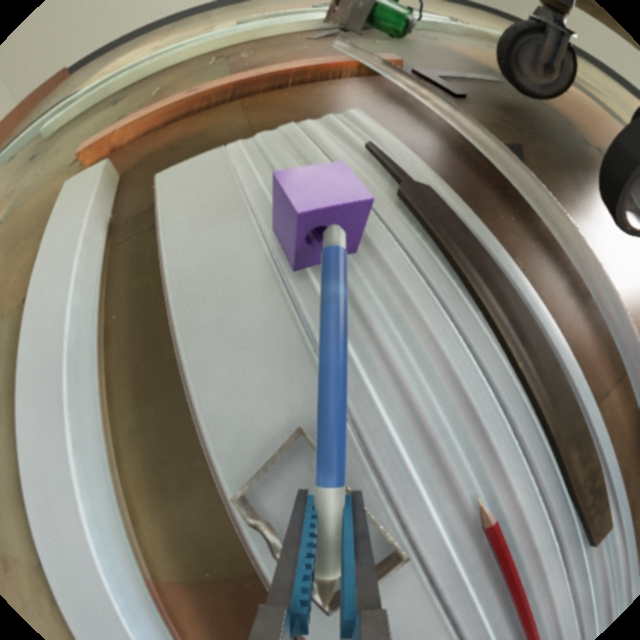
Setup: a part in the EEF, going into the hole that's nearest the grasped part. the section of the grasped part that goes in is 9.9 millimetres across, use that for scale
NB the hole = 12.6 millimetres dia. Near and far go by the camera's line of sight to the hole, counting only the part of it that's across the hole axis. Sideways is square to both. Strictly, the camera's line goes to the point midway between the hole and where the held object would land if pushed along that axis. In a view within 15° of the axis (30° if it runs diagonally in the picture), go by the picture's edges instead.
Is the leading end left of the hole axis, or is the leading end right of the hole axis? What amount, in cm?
0.8 cm right

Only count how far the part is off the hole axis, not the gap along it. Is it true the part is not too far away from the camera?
Yes

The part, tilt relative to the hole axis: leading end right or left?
right
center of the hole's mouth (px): x=317, y=235
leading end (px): x=334, y=228
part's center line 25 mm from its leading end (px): x=334, y=281
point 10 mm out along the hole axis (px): x=326, y=250
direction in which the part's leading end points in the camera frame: [0.03, -0.95, 0.33]
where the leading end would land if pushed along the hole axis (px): x=321, y=209
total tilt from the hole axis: 27 degrees
